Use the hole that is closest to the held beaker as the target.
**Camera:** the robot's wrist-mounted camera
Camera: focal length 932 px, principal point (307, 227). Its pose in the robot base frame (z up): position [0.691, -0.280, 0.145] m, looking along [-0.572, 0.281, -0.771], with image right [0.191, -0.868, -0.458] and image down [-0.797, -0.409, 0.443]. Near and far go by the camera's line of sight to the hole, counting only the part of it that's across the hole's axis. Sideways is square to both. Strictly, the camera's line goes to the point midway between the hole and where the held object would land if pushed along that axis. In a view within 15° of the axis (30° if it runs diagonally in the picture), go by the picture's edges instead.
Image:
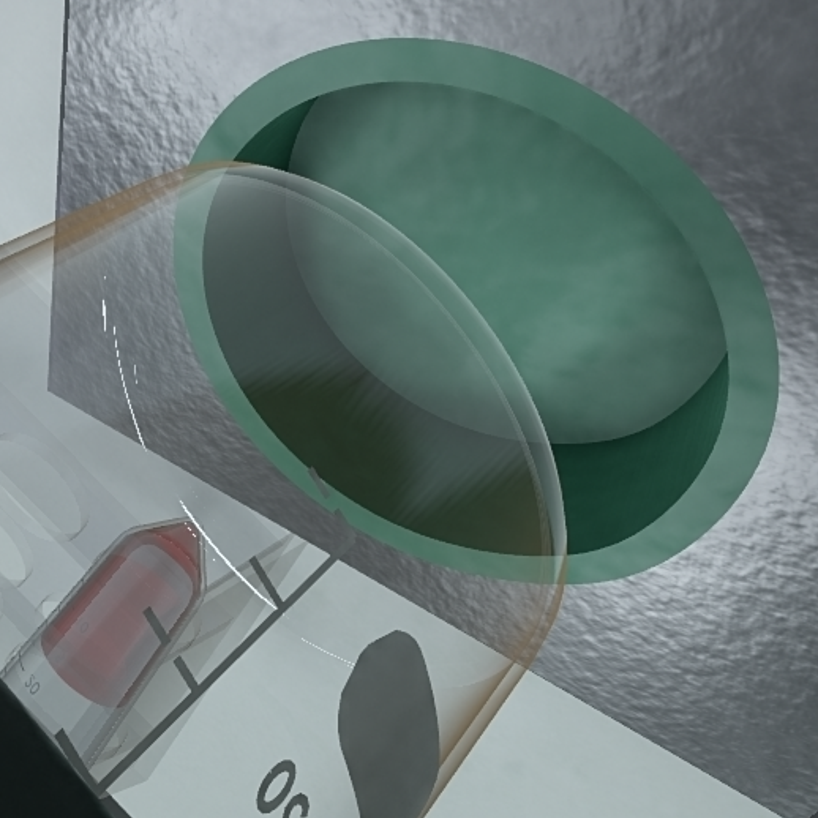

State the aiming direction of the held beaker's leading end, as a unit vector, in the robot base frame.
[0.03, -0.22, -0.98]
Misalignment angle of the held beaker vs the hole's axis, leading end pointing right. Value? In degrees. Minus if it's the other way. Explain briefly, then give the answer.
Leading end at (313, 423)
30 mm back along its center line: (121, 577)
If it were straight, that would be at (172, 610)
The difference has a component of 62.2 px left
At about 10.21 px/mm, that's 62.2 / 10.21 = 6.1 mm
Its rear end leans asin(6.1 / 30) = 12° that way, so its leading end points right
So: 12
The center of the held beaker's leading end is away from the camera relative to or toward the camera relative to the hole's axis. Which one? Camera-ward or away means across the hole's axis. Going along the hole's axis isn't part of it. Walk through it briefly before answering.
Leading end at (313, 423), hole at (433, 343)
Gap along the axis ≈ 20.5 mm
Pushed straight in, it lands at (380, 333)
Its miss has a component of 22.3 px away from the camera
Scale that way ≈ 5.54 px/mm
Offset = 22.3 / 5.54 = 4.0 mm
So: Away
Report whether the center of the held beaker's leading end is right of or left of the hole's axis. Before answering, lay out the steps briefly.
Leading end at (313, 423), hole at (433, 343)
Gap along the axis ≈ 20.5 mm
Pushed straight in, it lands at (380, 333)
Its miss has a component of 49.8 px left
Scale that way ≈ 7.41 px/mm
Offset = 49.8 / 7.41 = 6.7 mm
So: Left
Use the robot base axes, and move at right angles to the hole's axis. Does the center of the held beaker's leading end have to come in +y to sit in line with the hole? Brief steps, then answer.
Move right ≈ 6.7 mm, along [-0.21, -0.98, 0.00]
Move away from the camera ≈ -4.0 mm, along [-0.98, 0.21, 0.00]
y: 6.7 × -0.98 + -4.0 × 0.21 = -7.4 mm
So: No
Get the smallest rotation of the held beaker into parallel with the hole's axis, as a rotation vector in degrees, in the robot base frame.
[12, 2, 0]
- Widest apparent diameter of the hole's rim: 561 px
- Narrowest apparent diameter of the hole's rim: 428 px
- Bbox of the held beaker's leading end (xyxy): [129, 161, 571, 662]
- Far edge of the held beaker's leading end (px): (238, 543)
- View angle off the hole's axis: 40°
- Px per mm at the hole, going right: 7.5
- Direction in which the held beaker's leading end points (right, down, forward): [0.64, -0.37, 0.67]
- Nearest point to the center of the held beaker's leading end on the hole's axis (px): (372, 438)
